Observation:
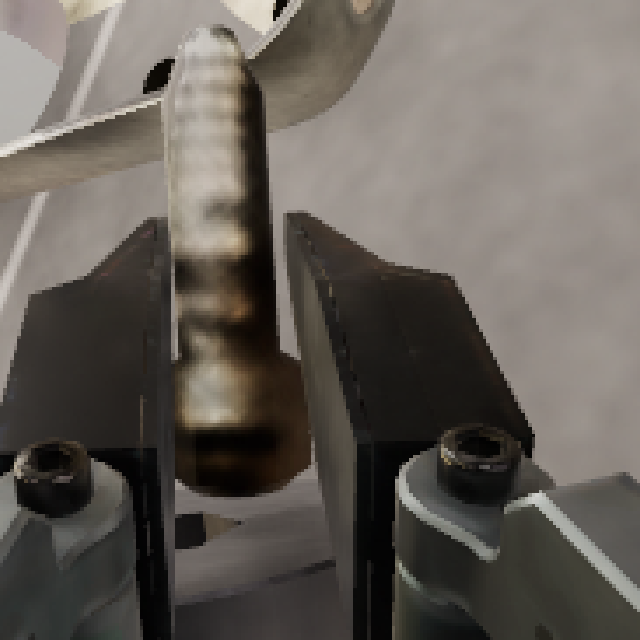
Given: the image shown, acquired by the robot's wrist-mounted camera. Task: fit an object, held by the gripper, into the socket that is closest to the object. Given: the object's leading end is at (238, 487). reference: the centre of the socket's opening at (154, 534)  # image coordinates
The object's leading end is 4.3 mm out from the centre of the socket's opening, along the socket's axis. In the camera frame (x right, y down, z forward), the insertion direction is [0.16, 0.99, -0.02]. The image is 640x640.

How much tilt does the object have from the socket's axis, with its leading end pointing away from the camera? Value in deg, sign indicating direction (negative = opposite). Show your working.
If it were straight, the object would be seen about 80° from end-on
It's seen about 75° from end-on
Its rear end leans 80 - 75 = 5° towards the camera, so its leading end points away from the camera
Final answer: +5

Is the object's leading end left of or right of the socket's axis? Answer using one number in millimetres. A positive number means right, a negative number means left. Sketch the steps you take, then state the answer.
Leading end at (238, 487), socket at (154, 534)
Gap along the axis ≈ 4.3 mm
Pushed straight in, it lands at (243, 523)
Its miss has a component of 89.7 px right
Scale that way ≈ 8.28 px/mm
Offset = 89.7 / 8.28 = 10.8 mm
Final answer: +10.8

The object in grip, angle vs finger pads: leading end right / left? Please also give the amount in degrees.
1° right

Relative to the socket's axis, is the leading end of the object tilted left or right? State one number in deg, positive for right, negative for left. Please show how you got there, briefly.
Leading end at (238, 487)
50 mm back along its center line: (210, 67)
If it were straight, that would be at (171, 78)
The difference has a component of 38.0 px right
At about 8.44 px/mm, that's 38.0 / 8.44 = 4.5 mm
Its rear end leans asin(4.5 / 50) = 5° that way, so its leading end points left
Final answer: -5
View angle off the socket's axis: 78°
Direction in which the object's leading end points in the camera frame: [0.07, 0.99, 0.07]
